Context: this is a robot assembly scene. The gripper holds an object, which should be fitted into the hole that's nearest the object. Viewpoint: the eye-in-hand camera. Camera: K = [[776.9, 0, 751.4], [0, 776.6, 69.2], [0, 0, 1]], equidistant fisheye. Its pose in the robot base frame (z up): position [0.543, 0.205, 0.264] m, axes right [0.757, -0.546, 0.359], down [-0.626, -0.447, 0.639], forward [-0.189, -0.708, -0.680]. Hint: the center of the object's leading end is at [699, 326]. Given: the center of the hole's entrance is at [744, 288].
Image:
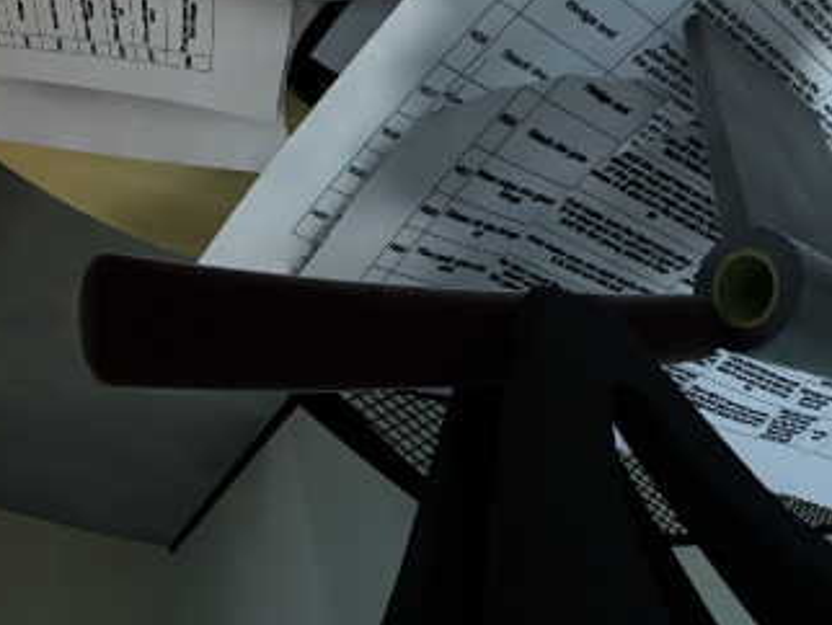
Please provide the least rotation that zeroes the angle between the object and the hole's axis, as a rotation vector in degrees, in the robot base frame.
[-15, 0, -2]

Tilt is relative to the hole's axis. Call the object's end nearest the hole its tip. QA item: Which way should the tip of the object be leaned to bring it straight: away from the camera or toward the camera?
The tip should be leaned 10° toward the camera.

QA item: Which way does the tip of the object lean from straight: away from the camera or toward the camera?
The tip leans 10° away from the camera.

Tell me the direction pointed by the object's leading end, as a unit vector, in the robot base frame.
[0.04, -0.97, -0.26]

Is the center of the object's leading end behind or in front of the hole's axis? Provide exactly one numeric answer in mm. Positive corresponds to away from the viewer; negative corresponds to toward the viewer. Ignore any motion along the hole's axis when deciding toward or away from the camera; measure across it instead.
5

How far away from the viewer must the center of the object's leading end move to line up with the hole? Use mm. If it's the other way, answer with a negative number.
-5

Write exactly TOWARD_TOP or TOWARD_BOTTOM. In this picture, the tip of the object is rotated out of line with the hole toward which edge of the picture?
TOWARD_TOP

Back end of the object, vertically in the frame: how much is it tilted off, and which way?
11°, down

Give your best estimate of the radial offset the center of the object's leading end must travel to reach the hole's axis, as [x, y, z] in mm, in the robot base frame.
[10.3, 0.0, -1.7]
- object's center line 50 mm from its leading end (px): [480, 336]
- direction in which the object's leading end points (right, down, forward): [0.46, 0.24, 0.85]
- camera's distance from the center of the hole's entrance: 13.2 cm
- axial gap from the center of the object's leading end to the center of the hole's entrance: 1 mm
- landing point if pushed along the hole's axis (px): [703, 328]
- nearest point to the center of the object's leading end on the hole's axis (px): [741, 286]
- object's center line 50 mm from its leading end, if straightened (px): [464, 239]
